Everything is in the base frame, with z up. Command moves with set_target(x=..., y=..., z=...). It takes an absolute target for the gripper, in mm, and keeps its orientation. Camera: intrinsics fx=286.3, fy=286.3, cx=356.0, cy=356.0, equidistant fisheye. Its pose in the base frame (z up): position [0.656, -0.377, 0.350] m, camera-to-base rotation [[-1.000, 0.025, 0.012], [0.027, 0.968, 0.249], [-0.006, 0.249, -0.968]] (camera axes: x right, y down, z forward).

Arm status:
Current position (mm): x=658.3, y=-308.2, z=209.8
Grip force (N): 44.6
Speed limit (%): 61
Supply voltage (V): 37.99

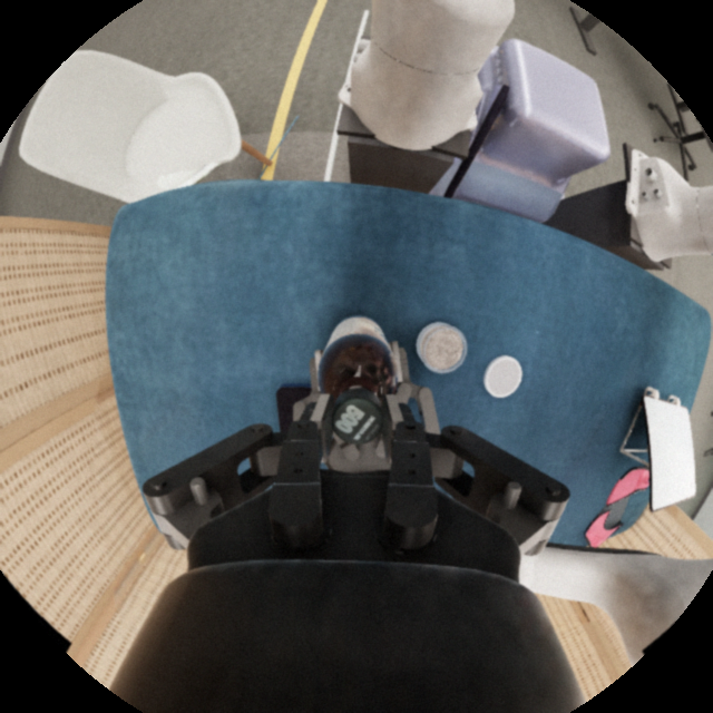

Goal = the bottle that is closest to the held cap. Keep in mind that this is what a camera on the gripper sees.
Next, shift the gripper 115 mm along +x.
set_target(x=773.3, y=-308.2, z=209.8)
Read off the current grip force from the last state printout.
44.6 N
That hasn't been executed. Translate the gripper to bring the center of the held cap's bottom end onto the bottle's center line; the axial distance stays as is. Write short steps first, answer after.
Now at x=658.3, y=-308.2, z=209.8
Move by x=0.1, y=0.6, z=0.0
x: 658.3 + 0.1 = 658.4
y: -308.2 + 0.6 = -307.6
z: 209.8 + 0.0 = 209.8
So: set_target(x=658.4, y=-307.6, z=209.8)
